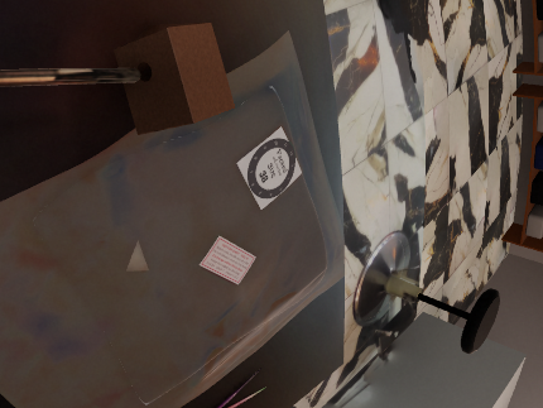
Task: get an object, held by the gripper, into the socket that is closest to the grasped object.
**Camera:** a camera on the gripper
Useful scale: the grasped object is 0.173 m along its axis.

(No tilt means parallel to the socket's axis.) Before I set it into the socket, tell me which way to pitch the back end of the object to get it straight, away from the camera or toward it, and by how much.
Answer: Toward the camera by 7°
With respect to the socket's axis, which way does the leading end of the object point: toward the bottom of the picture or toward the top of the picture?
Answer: down
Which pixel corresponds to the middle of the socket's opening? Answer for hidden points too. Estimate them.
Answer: (144, 71)
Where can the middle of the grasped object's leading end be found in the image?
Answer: (137, 75)
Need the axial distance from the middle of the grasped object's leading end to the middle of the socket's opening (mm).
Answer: 8.4 mm
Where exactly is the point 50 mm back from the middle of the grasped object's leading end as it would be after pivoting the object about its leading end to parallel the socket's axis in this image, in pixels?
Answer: (65, 91)
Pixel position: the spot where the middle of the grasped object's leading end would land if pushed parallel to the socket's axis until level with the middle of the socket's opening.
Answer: (147, 72)
